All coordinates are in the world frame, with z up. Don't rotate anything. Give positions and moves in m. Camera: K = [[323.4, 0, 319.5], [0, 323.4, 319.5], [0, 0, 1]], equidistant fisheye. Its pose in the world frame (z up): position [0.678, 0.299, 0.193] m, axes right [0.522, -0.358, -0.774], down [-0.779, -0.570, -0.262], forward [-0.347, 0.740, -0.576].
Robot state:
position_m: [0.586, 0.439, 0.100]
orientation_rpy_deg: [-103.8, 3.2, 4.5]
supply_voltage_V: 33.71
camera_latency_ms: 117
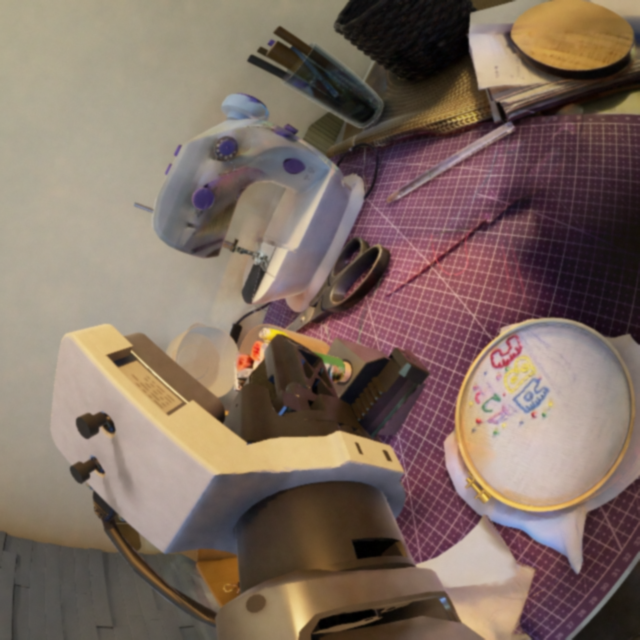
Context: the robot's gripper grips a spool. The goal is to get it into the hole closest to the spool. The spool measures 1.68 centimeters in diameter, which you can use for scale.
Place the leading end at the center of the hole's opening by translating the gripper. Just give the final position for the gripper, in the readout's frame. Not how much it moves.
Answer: [0.585, 0.440, 0.100]
